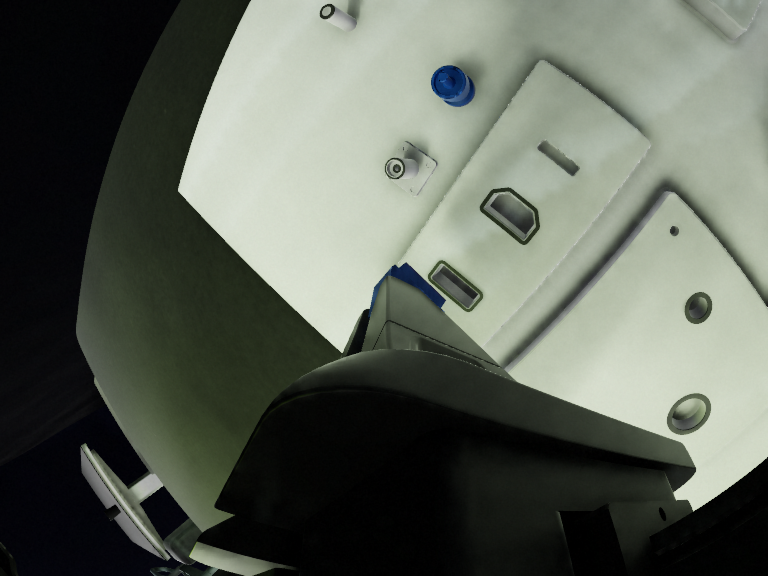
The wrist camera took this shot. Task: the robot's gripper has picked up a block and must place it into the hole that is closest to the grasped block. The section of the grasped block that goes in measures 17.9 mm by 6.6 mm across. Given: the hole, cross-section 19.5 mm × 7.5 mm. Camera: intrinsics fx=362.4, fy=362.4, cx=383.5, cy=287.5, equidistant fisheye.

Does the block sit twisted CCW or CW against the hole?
It sits twisted 6° CW.
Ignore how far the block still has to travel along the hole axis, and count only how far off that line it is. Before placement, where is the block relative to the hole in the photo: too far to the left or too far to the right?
It's too far to the left.
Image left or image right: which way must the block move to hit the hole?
Image right
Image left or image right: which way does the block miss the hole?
Image left
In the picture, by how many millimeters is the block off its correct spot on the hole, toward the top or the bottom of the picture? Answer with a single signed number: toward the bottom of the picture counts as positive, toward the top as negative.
-8 mm
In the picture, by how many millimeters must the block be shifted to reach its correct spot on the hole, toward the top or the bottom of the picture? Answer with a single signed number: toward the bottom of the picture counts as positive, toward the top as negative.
+8 mm
